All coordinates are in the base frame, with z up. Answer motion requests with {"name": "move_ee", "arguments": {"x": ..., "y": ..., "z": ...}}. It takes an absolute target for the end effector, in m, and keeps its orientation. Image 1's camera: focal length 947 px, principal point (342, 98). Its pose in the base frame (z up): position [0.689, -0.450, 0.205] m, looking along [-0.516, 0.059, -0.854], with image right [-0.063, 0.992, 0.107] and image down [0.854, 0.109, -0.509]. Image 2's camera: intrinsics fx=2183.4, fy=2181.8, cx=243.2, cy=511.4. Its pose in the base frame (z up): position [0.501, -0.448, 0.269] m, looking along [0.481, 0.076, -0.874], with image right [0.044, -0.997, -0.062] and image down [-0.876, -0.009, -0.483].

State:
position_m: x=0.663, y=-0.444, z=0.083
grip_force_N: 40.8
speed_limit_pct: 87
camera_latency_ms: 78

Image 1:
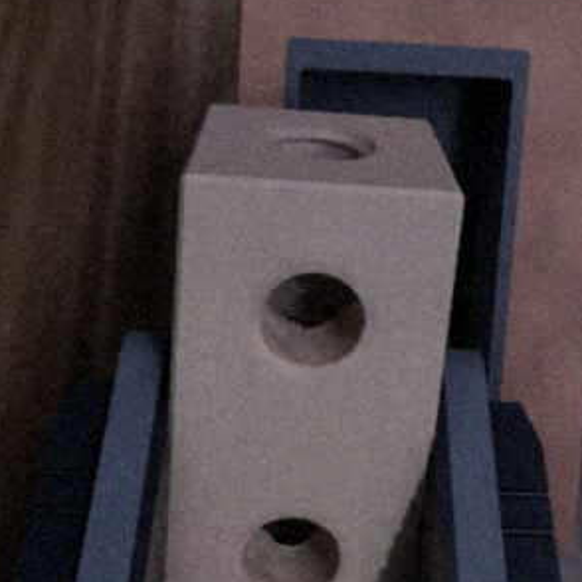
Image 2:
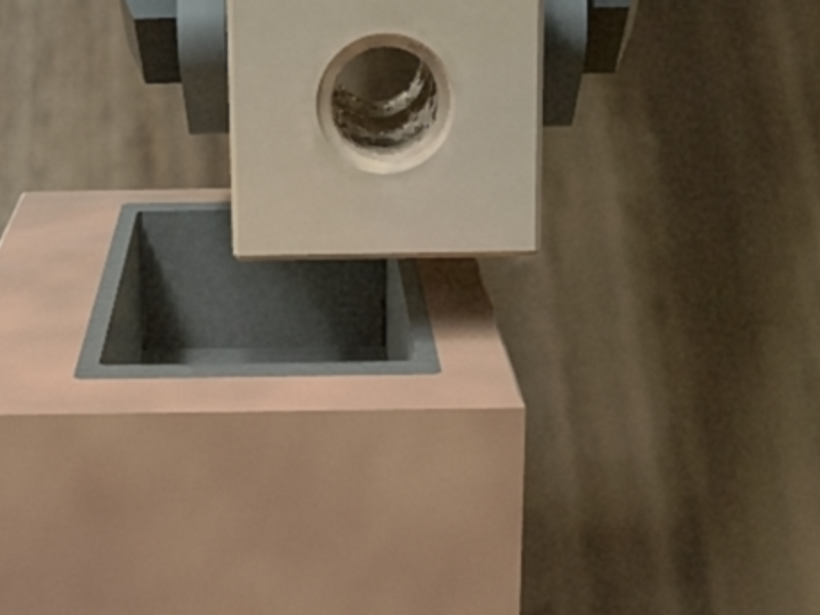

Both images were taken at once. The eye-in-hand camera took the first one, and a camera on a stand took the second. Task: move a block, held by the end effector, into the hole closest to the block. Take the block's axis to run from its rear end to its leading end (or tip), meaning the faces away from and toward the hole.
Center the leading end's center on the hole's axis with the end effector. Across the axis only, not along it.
{"name": "move_ee", "arguments": {"x": 0.659, "y": -0.431, "z": 0.086}}
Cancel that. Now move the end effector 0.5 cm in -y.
{"name": "move_ee", "arguments": {"x": 0.663, "y": -0.449, "z": 0.083}}
